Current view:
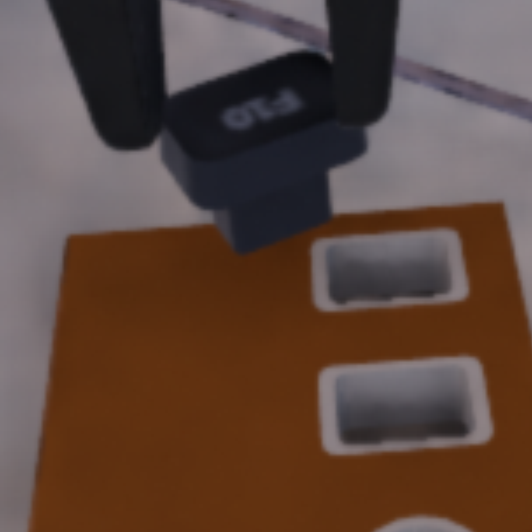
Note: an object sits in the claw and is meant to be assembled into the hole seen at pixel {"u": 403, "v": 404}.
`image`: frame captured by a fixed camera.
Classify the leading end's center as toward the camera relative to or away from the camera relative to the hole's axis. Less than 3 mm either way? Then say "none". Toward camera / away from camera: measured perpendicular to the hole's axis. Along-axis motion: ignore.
none
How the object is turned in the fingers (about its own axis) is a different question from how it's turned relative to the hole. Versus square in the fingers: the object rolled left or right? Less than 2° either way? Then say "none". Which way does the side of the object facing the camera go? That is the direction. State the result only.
Right
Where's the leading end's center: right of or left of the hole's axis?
Left
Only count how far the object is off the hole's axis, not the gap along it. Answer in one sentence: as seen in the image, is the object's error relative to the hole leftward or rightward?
Its error is leftward.
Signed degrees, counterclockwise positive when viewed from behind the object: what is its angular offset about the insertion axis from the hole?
+24
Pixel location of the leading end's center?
[273, 218]
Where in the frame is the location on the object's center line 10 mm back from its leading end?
[260, 119]
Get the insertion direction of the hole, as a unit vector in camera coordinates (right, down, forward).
[0.06, 0.82, 0.58]
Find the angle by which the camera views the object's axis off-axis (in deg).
50
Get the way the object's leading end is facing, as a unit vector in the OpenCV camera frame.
[0.08, 0.80, 0.60]
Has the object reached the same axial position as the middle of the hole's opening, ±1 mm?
No
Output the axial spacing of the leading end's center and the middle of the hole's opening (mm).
20.4
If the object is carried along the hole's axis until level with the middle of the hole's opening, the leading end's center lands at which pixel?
[292, 400]
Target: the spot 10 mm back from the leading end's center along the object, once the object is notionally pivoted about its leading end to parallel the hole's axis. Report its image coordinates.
[262, 117]
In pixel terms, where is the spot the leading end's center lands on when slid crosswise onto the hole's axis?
[394, 220]
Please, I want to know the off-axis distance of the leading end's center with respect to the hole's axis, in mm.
9.7
